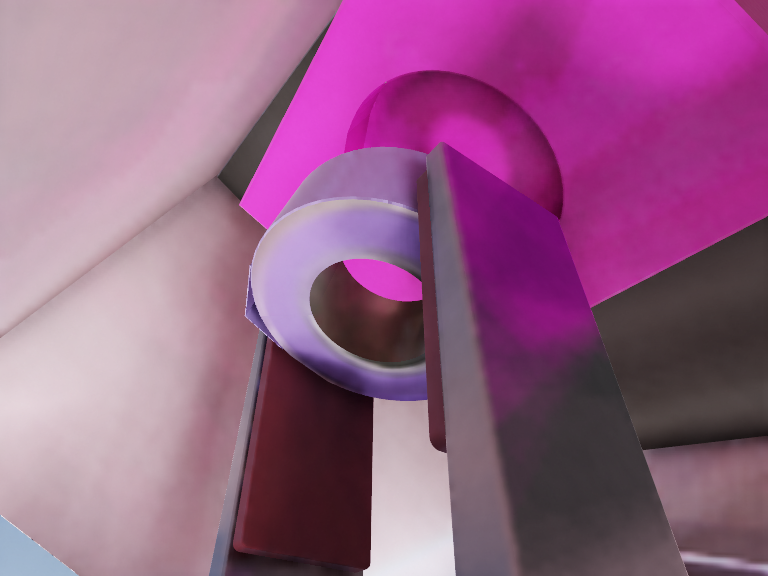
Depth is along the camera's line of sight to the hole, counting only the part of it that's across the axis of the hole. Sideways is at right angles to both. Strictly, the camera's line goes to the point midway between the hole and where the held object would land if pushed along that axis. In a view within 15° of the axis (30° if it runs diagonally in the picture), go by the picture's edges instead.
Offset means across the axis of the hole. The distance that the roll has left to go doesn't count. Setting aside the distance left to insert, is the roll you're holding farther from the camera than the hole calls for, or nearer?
Farther
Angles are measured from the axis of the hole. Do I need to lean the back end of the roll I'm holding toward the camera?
No.
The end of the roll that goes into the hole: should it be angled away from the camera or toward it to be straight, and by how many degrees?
Toward the camera, 11°
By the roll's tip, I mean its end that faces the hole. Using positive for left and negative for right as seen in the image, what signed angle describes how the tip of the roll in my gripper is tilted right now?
10°
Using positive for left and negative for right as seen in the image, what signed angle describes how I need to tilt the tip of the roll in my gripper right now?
-10°
